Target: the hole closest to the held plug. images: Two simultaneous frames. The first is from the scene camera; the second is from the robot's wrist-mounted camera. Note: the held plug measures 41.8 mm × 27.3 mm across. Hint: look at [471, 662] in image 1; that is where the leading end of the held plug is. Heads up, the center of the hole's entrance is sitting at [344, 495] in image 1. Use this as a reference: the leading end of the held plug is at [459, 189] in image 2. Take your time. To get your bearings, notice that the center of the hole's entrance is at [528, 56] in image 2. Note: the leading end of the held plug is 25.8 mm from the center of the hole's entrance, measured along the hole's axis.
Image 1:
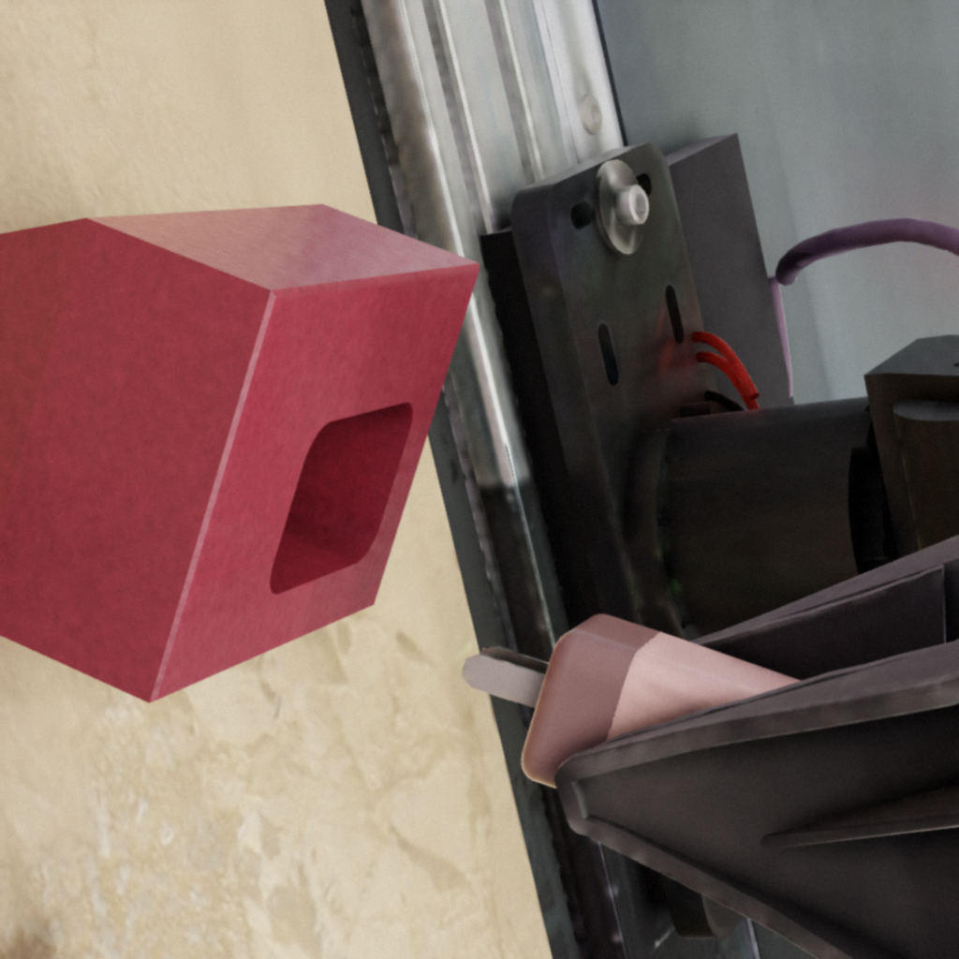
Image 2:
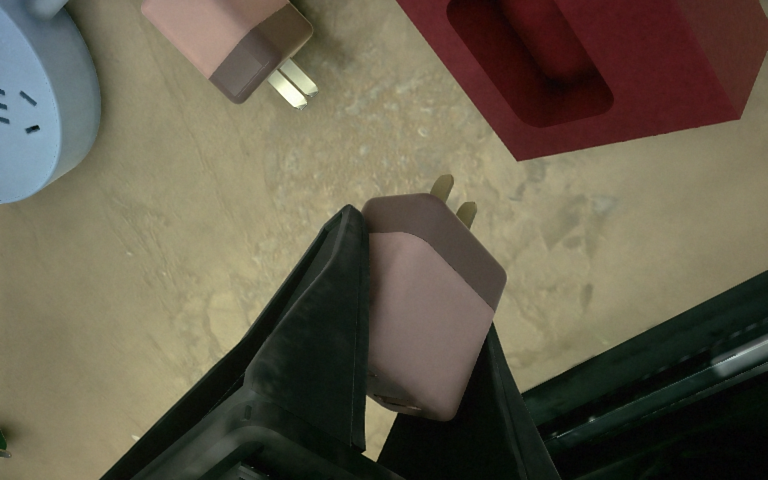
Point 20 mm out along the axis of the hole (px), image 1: [445, 537]
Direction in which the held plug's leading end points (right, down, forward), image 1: [-0.94, -0.30, 0.18]
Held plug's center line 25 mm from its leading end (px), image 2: [428, 262]
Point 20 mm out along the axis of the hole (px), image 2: [496, 107]
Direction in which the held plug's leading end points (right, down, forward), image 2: [0.38, -0.82, 0.42]
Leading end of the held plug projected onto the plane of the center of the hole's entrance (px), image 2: [497, 128]
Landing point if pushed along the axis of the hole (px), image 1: [347, 608]
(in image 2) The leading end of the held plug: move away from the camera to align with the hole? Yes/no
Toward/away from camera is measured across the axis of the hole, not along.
No
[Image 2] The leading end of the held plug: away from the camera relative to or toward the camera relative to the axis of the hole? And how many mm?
Away, 31.7 mm
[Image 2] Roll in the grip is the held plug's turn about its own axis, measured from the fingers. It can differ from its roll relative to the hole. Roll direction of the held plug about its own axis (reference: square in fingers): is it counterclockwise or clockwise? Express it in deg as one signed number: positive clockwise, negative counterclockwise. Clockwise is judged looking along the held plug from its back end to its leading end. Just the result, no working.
12
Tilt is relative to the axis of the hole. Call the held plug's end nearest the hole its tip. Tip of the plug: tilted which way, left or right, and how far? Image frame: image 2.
8° to the left
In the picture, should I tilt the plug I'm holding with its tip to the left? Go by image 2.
No
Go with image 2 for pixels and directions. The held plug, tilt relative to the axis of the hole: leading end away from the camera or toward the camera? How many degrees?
Toward, 1 deg
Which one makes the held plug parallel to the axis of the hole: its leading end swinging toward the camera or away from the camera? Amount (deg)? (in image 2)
Away, 1 deg
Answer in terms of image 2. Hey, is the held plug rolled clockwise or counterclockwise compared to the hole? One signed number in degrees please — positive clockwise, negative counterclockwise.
7
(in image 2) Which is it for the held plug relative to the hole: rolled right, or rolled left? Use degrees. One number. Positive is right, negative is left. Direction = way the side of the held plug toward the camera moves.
7
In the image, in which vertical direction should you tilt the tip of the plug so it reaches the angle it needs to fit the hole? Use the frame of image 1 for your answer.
Up
